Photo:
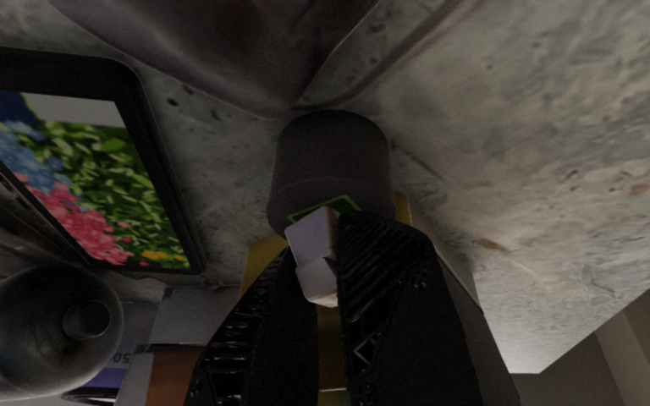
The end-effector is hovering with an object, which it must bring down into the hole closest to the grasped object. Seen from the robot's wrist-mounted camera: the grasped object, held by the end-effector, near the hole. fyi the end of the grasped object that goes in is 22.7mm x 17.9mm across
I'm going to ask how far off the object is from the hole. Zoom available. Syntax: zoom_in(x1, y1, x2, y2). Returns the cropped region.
zoom_in(220, 120, 420, 320)
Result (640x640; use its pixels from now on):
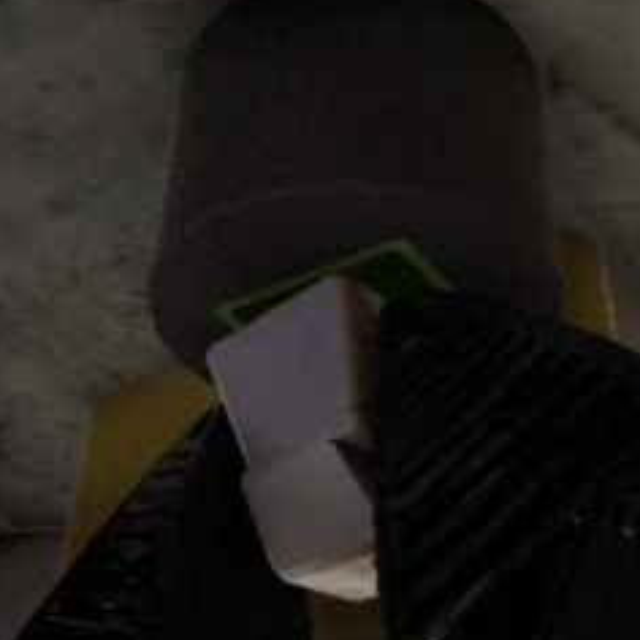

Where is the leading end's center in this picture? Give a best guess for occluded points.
(320,333)

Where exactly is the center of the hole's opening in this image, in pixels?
(353,320)

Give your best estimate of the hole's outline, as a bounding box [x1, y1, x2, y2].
[227, 247, 478, 380]

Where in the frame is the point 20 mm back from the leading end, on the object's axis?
(334,485)

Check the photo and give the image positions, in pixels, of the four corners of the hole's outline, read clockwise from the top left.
(227,311), (396,247), (478,329), (318,380)

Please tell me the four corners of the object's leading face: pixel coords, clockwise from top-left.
(203,346), (338,265), (436,321), (304,391)

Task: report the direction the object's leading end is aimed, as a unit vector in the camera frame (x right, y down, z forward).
[-0.09, -0.81, 0.58]

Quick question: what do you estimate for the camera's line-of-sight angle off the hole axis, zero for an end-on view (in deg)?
56

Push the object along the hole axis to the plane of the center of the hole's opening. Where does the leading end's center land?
(321,301)

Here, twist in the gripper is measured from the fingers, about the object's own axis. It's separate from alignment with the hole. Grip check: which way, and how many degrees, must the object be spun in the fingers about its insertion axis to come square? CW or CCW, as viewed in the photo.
CW 7°

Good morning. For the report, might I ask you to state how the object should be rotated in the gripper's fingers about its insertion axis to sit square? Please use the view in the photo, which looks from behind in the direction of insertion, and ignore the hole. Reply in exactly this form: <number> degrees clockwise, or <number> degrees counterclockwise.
7 degrees clockwise

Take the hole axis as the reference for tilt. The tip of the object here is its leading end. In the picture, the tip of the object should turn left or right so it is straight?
right

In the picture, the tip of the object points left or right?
left

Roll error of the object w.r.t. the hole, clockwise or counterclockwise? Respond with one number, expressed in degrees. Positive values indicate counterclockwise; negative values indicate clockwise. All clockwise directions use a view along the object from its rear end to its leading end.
8

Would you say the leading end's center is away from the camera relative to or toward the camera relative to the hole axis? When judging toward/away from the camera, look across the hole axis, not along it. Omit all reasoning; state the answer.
toward

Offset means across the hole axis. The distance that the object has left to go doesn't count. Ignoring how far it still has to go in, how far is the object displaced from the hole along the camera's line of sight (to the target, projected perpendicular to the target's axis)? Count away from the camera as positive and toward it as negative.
-4.1 mm

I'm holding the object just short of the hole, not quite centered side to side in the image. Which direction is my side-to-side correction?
Rightward.

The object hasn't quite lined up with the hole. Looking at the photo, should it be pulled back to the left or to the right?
It should be pulled back to the right.
